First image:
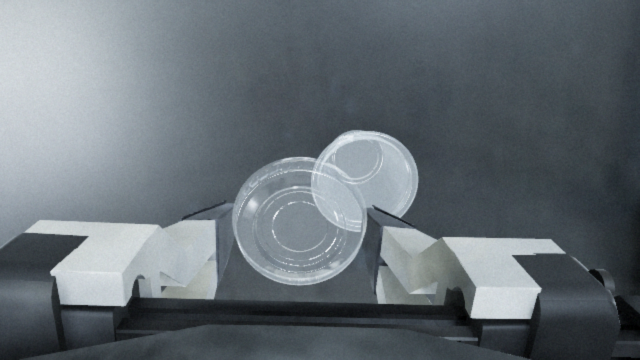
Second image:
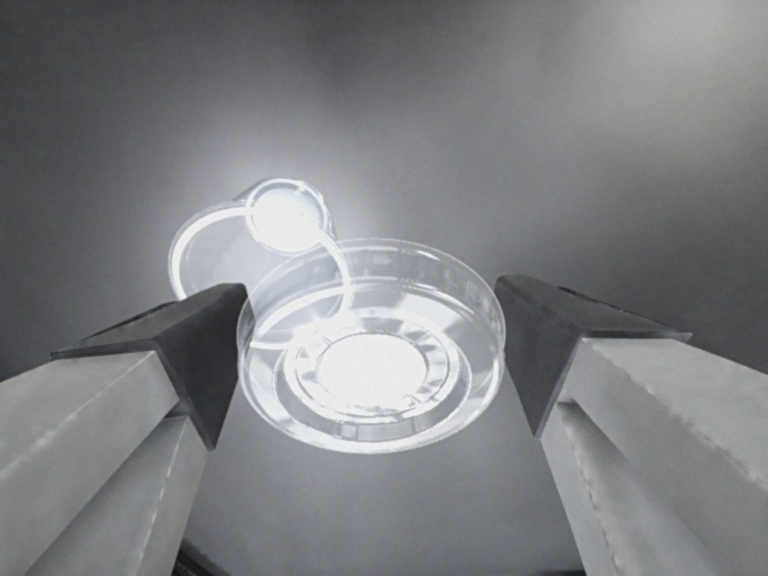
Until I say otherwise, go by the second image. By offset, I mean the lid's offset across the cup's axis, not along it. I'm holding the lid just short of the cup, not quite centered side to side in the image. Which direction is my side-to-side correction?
Leftward.

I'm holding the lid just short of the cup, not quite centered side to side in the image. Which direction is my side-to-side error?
Rightward.

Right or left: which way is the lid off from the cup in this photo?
It's off to the right.

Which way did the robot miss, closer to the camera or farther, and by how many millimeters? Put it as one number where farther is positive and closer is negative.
-10.9 mm
